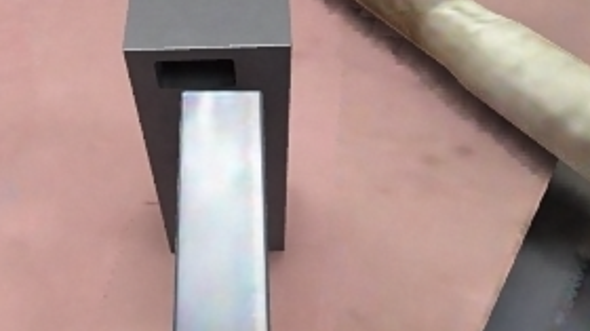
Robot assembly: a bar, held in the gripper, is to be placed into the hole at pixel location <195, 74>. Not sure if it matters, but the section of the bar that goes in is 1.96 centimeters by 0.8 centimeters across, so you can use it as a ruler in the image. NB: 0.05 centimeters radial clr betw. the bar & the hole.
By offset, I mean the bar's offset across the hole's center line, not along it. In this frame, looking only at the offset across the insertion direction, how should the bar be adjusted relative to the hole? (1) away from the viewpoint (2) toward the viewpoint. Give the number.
1
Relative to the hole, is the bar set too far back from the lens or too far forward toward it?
Too far forward toward the lens, 4.5 mm.
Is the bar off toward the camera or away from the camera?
toward the camera
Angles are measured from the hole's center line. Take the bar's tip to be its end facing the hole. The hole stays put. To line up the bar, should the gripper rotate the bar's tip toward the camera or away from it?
Rotate the tip 6° away from the camera.
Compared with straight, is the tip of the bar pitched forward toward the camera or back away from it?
The tip is pitched forward toward the camera.
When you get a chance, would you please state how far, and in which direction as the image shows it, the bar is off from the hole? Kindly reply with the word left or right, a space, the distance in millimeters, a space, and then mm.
right 7.0 mm
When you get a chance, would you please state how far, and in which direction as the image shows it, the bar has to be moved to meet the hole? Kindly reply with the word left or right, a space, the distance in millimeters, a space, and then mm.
left 7.0 mm
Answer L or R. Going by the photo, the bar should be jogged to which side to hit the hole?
L
